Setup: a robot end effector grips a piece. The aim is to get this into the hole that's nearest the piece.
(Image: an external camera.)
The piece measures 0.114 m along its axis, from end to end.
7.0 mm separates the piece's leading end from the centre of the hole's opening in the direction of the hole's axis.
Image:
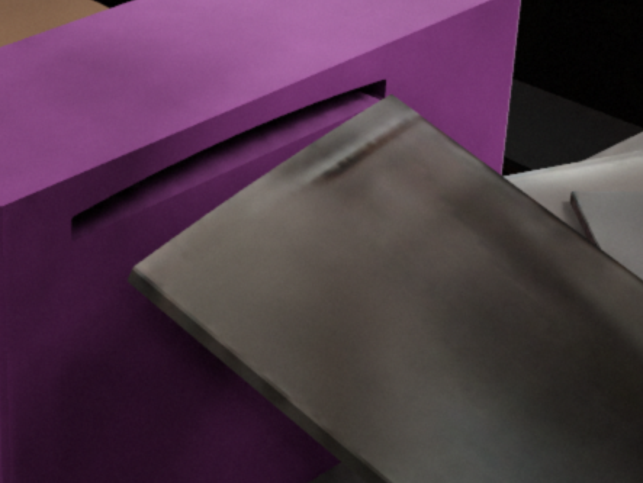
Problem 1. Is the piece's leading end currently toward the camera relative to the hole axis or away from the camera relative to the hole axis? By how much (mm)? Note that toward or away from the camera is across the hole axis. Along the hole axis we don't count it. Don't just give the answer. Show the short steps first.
Leading end at (271, 176), hole at (240, 149)
Gap along the axis ≈ 7.0 mm
Pushed straight in, it lands at (233, 159)
Its miss has a component of 2.0 px toward the camera
Scale that way ≈ 4.46 px/mm
Offset = 2.0 / 4.46 = 0.4 mm
Answer: Toward, 0.4 mm
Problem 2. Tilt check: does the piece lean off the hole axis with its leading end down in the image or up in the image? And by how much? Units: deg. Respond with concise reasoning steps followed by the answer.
Leading end at (271, 176)
50 mm back along its center line: (579, 418)
If it were straight, that would be at (592, 325)
The difference has a component of 94.0 px down in the image
At about 8.38 px/mm, that's 94.0 / 8.38 = 11.2 mm
Its rear end leans asin(11.2 / 50) = 13° that way, so its leading end points up in the image
Answer: Up, 13°
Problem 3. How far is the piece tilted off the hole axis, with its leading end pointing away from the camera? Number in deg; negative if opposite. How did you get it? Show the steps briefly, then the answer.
If it were straight, the piece would be seen about 54° from end-on
It's seen about 74° from end-on
Its rear end leans 74 - 54 = 20° away from the camera, so its leading end points toward the camera
Answer: -20
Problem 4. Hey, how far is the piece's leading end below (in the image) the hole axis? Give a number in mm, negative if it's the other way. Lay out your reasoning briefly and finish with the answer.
Leading end at (271, 176), hole at (240, 149)
Gap along the axis ≈ 7.0 mm
Pushed straight in, it lands at (233, 159)
Its miss has a component of 12.0 px down in the image
Scale that way ≈ 7.37 px/mm
Offset = 12.0 / 7.37 = 1.6 mm
Answer: 1.6
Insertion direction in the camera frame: [-0.68, -0.33, 0.66]
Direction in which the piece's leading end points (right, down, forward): [-0.73, -0.59, 0.35]
